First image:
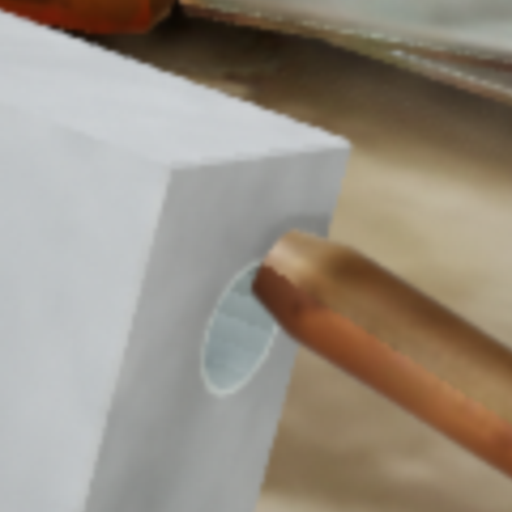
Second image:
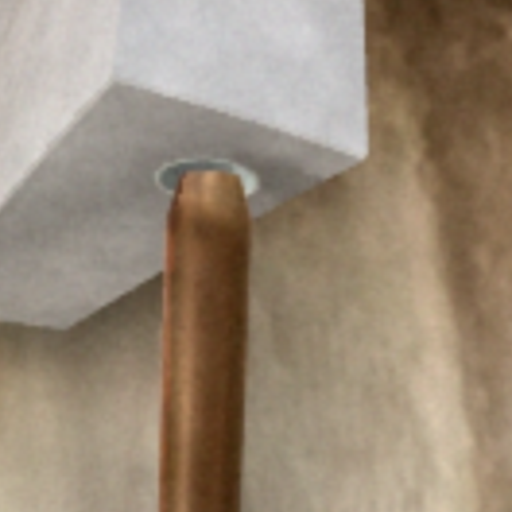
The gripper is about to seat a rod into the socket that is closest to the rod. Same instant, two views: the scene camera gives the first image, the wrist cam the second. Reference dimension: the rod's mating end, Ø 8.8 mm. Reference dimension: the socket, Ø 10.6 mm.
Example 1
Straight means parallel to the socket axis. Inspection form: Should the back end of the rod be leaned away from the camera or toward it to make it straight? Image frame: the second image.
The back end should be leaned 17° toward the camera.

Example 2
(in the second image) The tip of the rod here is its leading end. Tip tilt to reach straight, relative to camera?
17° away from the camera.

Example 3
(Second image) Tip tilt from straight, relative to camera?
17° toward the camera.

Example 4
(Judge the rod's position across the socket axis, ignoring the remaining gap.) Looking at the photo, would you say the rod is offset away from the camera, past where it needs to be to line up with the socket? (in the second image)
No

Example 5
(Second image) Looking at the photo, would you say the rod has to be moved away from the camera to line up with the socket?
Yes

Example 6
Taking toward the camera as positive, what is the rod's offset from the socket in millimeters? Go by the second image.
7.8 mm
